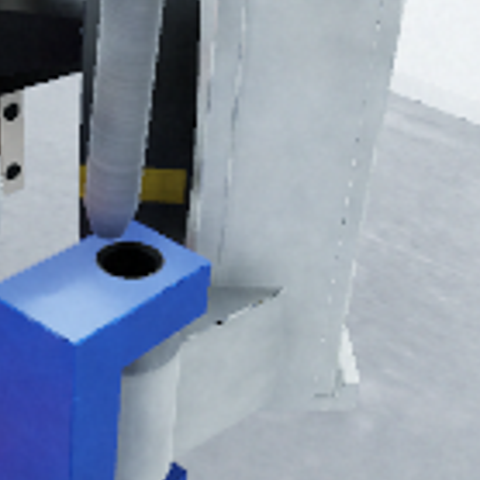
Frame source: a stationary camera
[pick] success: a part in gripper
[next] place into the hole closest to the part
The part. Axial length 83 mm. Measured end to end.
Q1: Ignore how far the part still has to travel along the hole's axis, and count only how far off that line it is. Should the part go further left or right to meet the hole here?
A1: right
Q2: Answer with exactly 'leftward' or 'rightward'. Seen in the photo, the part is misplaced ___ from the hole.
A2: leftward
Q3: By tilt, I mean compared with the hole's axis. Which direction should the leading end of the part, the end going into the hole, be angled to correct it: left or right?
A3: right
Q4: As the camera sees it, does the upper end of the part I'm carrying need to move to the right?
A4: No
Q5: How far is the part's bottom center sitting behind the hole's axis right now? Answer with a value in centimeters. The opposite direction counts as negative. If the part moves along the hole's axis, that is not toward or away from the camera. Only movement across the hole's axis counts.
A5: 0.25
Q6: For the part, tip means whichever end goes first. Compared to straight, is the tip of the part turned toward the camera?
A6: No
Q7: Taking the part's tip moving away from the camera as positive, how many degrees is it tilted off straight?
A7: 2°
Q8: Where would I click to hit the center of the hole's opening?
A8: [130, 260]
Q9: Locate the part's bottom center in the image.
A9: [108, 233]
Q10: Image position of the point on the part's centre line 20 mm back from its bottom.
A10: [121, 107]
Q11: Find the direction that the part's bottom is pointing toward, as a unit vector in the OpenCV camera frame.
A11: [-0.27, 0.80, 0.53]
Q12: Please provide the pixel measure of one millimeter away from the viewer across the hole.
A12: 4.1
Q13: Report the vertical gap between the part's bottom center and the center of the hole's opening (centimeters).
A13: 0.27
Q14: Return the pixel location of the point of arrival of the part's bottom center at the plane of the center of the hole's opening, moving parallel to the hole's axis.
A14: [107, 248]
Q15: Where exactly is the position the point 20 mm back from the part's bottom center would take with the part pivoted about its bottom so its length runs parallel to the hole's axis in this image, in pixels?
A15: [113, 103]
